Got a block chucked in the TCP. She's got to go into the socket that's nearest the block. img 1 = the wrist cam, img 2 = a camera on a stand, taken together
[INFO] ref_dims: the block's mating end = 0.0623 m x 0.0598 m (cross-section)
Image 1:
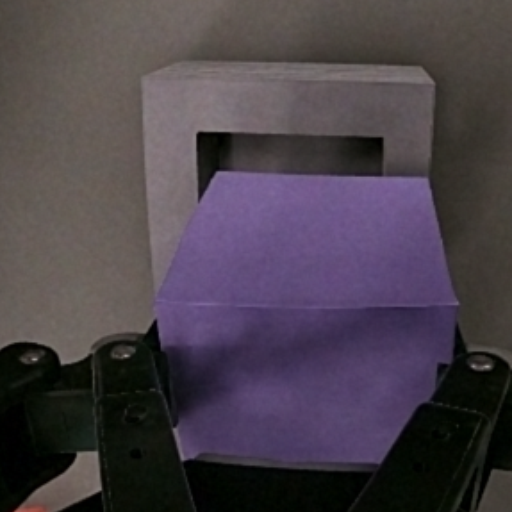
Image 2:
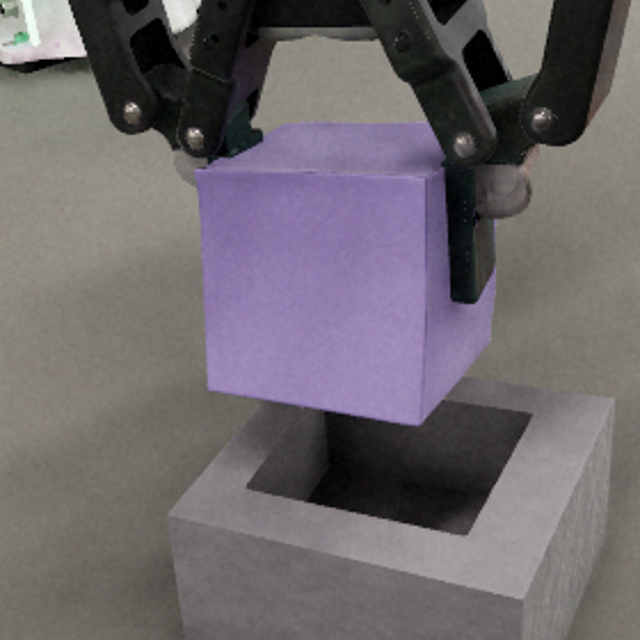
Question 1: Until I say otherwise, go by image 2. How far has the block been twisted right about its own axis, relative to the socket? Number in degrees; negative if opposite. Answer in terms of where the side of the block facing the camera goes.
0
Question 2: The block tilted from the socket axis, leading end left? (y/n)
yes
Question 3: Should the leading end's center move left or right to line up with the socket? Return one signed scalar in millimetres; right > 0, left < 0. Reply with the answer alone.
9.7
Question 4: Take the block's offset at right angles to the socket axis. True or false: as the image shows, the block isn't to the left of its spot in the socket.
False
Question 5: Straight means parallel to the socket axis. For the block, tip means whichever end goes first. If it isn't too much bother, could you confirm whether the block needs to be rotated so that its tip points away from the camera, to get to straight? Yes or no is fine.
Yes
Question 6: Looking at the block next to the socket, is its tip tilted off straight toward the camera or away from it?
Its tip is tilted off toward the camera.
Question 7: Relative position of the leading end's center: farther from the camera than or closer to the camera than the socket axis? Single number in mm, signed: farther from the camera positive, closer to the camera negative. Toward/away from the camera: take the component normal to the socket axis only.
8.3
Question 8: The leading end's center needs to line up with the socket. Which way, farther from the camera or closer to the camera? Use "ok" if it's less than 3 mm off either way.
closer
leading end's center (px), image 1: (322,263)
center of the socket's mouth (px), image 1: (290,222)
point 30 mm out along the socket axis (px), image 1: (278,259)
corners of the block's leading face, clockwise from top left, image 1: (215,169), (432,176), (416,342), (228,333)
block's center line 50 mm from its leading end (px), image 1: (308,374)
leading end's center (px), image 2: (349,367)
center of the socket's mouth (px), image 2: (389,451)
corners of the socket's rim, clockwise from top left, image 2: (325,380), (534,413), (467,537), (238,487)
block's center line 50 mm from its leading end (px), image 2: (349,192)
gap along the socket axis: 22.8 mm
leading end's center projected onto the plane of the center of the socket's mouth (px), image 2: (353,436)
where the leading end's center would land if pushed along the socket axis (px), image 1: (326,235)
